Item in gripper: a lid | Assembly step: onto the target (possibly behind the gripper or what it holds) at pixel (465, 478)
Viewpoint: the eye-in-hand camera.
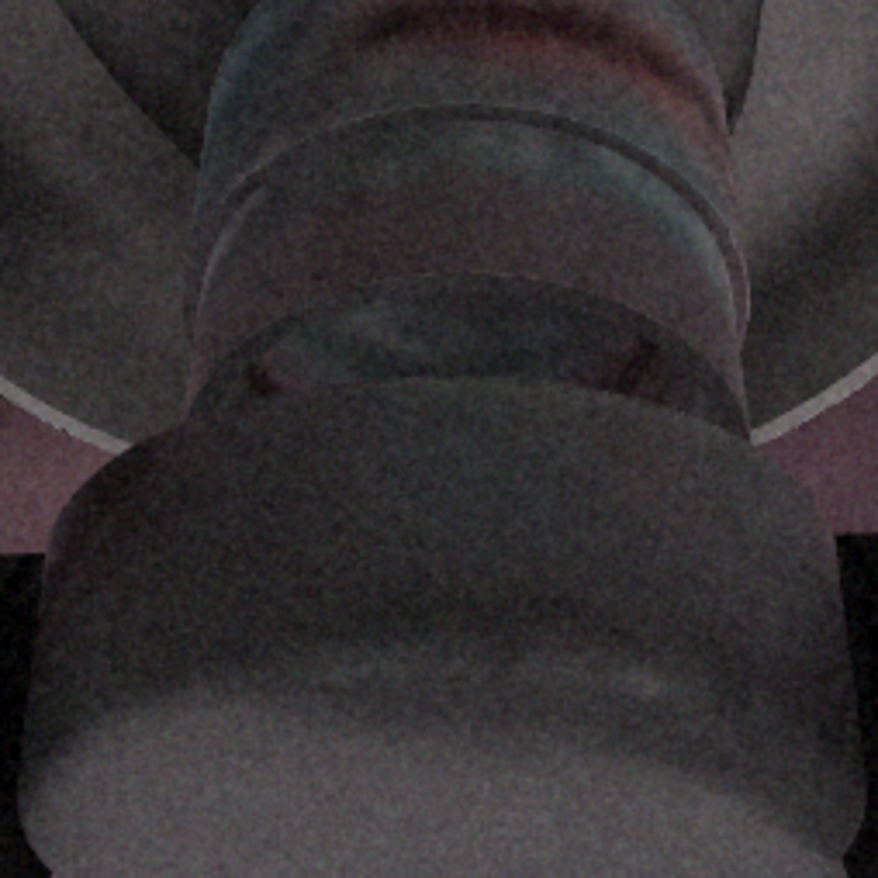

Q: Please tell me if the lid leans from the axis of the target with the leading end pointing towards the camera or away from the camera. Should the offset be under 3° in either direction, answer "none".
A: Towards
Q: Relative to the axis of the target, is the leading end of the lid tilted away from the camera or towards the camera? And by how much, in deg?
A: Towards, 10°
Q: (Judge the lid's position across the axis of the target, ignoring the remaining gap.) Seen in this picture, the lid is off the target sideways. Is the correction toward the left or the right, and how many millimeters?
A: Toward the right, 2 mm
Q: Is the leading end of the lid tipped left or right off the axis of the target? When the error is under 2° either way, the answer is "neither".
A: neither
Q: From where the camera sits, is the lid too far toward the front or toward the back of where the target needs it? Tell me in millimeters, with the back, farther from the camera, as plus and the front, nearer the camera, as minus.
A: -8 mm
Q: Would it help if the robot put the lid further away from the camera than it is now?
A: Yes
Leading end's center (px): [441, 580]
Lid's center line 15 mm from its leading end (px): [442, 784]
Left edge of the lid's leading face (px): [49, 583]
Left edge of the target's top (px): [175, 476]
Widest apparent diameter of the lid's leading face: 790 px
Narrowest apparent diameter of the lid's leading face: 362 px
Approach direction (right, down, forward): [0.01, -0.68, 0.74]
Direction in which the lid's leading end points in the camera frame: [-0.01, -0.80, 0.60]
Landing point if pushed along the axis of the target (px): [443, 408]
